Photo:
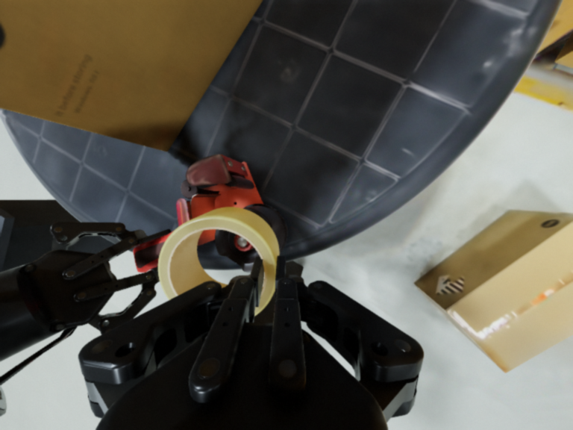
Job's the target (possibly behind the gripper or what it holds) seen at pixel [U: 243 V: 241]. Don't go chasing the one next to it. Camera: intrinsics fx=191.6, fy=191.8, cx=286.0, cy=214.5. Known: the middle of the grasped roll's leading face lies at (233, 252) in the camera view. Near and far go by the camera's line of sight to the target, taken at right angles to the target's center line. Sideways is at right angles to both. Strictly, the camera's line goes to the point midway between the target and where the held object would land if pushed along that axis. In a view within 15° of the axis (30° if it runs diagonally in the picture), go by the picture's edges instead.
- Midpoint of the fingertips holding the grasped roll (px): (270, 267)
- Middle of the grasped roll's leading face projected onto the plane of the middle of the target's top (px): (237, 249)

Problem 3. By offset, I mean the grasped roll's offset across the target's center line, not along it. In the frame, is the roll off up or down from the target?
down

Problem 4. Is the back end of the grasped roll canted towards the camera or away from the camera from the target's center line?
Towards

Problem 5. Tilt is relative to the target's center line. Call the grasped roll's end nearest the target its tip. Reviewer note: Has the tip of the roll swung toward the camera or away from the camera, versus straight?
The tip has swung 6.8° away from the camera.

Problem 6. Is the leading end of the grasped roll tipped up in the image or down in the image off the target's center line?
Up

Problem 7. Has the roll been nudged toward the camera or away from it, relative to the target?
Away from it

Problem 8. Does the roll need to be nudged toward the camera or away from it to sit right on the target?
Toward it
